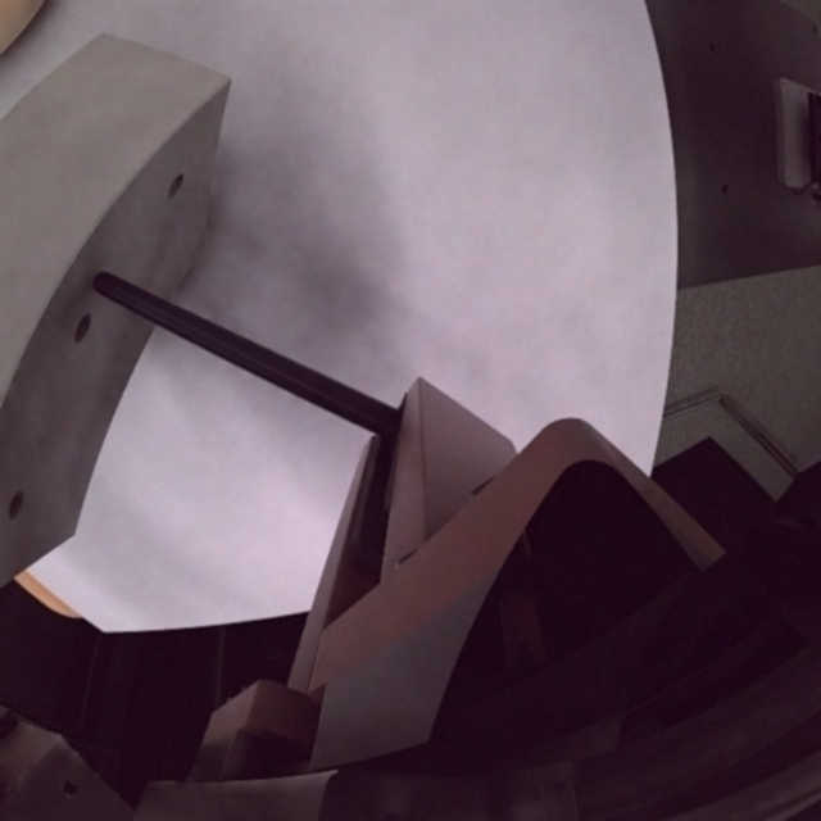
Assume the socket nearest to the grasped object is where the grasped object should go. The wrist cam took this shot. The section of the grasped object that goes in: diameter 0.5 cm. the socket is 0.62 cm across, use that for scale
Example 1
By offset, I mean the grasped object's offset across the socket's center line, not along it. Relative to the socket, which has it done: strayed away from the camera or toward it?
toward
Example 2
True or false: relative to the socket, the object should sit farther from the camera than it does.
True
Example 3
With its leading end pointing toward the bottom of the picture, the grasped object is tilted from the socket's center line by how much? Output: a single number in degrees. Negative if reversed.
0
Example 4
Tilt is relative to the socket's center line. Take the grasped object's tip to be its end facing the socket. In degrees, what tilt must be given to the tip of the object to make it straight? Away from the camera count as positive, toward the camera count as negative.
+4°
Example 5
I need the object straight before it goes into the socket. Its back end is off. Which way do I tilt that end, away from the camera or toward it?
Toward the camera.
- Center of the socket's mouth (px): (83, 328)
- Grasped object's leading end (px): (94, 278)
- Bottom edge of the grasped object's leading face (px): (89, 288)
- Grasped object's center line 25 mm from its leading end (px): (209, 336)
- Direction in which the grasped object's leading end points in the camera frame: [-0.79, -0.40, -0.47]
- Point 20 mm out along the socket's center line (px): (167, 370)
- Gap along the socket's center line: 0.3 mm
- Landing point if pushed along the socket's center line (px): (93, 277)
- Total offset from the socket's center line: 10.9 mm
